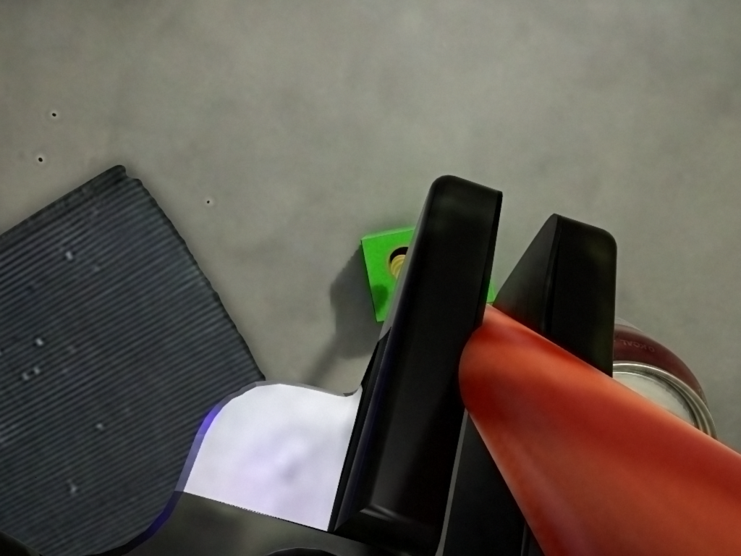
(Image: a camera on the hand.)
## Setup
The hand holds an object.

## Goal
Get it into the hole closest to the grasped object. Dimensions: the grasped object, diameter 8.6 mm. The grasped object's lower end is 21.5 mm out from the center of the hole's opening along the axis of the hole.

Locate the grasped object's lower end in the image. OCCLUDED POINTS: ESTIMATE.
[402, 265]
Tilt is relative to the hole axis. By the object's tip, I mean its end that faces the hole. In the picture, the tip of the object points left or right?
left
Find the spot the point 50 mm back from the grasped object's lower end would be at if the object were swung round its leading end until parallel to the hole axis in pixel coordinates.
[399, 284]
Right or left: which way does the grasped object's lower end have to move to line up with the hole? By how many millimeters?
Right, 0.8 mm
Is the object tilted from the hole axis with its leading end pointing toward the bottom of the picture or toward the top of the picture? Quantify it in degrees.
Down, 3.4 degrees
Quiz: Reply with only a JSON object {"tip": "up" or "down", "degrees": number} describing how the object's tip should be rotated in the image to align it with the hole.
{"tip": "up", "degrees": 3.4}
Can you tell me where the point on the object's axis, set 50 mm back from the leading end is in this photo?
[410, 274]
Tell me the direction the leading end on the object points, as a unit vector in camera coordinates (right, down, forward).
[0.00, -0.07, 1.00]
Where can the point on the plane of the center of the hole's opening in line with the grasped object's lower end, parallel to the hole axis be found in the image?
[403, 260]
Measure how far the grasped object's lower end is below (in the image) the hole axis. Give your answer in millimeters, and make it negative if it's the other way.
-1.3
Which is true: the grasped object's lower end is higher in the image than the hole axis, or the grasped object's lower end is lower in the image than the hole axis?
Higher
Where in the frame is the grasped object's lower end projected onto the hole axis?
[404, 269]
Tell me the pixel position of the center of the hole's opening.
[405, 263]
